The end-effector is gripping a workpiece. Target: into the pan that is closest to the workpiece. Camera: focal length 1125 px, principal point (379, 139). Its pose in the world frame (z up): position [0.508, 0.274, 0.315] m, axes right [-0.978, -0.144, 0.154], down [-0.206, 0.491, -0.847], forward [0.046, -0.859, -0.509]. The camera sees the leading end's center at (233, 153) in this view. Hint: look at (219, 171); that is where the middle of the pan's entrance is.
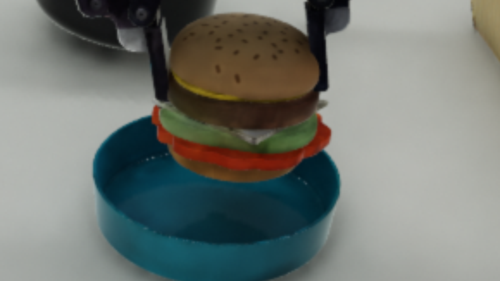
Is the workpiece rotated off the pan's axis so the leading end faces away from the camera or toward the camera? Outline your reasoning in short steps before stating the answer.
Leading end at (233, 153)
50 mm back along its center line: (244, 54)
If it were straight, that would be at (244, 58)
The difference has a component of 4.6 px away from the camera
At about 1.04 px/mm, that's 4.6 / 1.04 = 4.4 mm
Its back end leans asin(4.4 / 50) = 5° that way, so its leading end points toward the camera
=> Toward

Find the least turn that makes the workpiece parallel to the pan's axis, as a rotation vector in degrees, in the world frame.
[-5, -1, 0]

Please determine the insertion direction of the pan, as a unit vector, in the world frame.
[0.00, 0.00, -1.00]

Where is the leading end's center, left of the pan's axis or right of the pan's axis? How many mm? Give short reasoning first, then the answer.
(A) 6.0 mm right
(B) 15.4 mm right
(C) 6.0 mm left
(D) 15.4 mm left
Leading end at (233, 153), pan at (219, 171)
Gap along the axis ≈ 8.8 mm
Pushed straight in, it lands at (232, 169)
Its miss has a component of 13.0 px right
Scale that way ≈ 2.17 px/mm
Offset = 13.0 / 2.17 = 6.0 mm
=> A

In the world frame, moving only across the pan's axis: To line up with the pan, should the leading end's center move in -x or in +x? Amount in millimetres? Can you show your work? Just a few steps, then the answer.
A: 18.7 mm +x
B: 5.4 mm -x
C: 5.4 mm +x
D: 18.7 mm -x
Move right ≈ -6.0 mm, along [-0.98, -0.21, 0.00]
Move away from the camera ≈ -2.3 mm, along [0.21, -0.98, 0.00]
x: -6.0 × -0.98 + -2.3 × 0.21 = 5.4 mm
=> C

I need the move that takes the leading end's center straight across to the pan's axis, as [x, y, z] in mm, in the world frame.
[5.4, 3.5, 0.0]

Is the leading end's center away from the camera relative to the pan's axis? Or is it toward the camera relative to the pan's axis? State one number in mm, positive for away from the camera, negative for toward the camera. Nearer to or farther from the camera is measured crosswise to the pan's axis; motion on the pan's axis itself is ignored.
2.3

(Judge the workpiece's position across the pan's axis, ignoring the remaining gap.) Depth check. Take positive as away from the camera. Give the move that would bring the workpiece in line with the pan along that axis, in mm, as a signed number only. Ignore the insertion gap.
-2.3

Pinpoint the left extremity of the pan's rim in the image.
(96, 159)

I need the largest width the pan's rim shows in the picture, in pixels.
242 px

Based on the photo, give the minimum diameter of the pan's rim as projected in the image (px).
132 px

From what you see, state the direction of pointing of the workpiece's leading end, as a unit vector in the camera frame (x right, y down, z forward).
[-0.15, 0.89, 0.43]

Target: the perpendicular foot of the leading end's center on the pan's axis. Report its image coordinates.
(220, 155)
